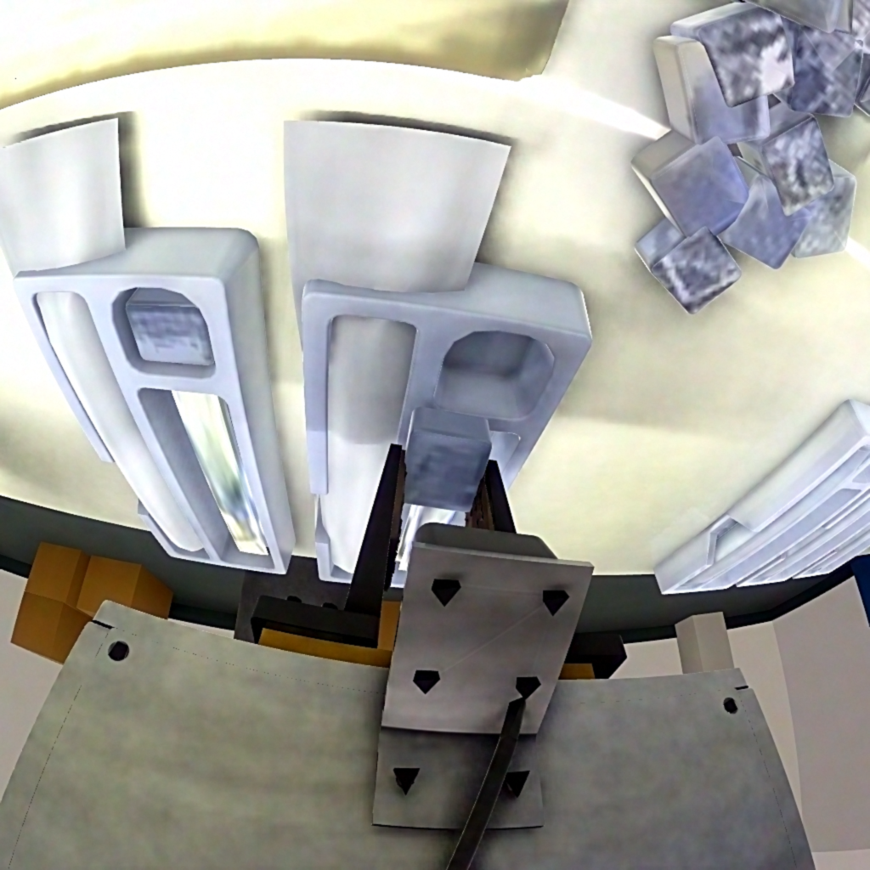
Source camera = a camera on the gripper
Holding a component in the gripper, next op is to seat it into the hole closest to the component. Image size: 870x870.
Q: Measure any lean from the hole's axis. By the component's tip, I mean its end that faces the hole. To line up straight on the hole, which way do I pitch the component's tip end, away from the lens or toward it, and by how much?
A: Toward the lens, 20°

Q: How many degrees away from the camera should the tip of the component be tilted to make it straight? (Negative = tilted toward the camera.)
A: -20°

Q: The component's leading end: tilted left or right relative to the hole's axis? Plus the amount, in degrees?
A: Left, 1°

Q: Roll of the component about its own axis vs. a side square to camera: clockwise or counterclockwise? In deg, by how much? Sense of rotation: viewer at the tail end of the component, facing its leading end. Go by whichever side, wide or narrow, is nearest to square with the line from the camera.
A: Clockwise, 12°

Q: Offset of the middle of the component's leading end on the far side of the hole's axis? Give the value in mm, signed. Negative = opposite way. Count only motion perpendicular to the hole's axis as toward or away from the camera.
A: 24

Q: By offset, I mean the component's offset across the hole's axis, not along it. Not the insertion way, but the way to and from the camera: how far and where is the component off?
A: 24 mm too far from the camera

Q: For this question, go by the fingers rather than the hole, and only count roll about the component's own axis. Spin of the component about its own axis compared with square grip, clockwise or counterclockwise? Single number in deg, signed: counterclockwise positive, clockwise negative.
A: 0
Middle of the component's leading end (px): [443, 446]
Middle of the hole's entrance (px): [493, 383]
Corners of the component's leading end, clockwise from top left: [414, 403], [489, 416], [469, 485], [400, 474]
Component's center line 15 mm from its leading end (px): [443, 471]
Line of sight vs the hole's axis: 46°
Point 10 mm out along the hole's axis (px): [496, 404]
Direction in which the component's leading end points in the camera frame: [0.01, -0.53, 0.85]
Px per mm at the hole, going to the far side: 2.1
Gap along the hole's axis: 8 mm
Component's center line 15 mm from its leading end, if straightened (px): [444, 481]
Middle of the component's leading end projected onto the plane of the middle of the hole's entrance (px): [442, 431]
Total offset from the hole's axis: 31 mm
